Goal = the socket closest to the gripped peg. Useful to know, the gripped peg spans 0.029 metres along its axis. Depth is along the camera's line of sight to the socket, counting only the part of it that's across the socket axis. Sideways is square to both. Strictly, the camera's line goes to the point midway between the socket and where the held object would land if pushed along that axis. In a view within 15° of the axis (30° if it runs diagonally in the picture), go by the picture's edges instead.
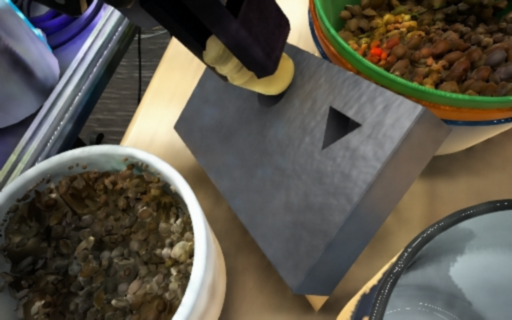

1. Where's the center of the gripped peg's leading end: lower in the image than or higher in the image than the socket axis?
higher
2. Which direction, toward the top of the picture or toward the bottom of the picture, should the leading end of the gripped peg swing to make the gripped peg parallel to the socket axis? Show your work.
Leading end at [280, 76]
20 mm back along its center line: [235, 57]
If it were straight, that would be at [236, 48]
The difference has a component of 8.6 px toward the bottom of the picture
At about 3.39 px/mm, that's 8.6 / 3.39 = 2.5 mm
Its tail end leans asin(2.5 / 20) = 7° that way, so its leading end points toward the top of the picture
=> down
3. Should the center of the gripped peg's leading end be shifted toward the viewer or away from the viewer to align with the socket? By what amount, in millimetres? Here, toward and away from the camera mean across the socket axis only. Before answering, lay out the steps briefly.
Leading end at [280, 76], socket at [274, 85]
Gap along the axis ≈ 2.5 mm
Pushed straight in, it lands at [285, 79]
Its miss has a component of 7.0 px toward the viewer
Scale that way ≈ 1.77 px/mm
Offset = 7.0 / 1.77 = 4.0 mm
=> away, 4.0 mm
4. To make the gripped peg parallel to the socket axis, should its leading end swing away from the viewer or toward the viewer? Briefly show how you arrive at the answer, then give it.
If it were straight, the gripped peg would be seen about 53° from end-on
It's seen about 48° from end-on
Its tail end leans 53 - 48 = 5° toward the viewer, so its leading end points away from the viewer
=> toward
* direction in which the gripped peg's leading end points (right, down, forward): [0.73, 0.13, 0.67]
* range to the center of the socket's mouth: 13.3 cm
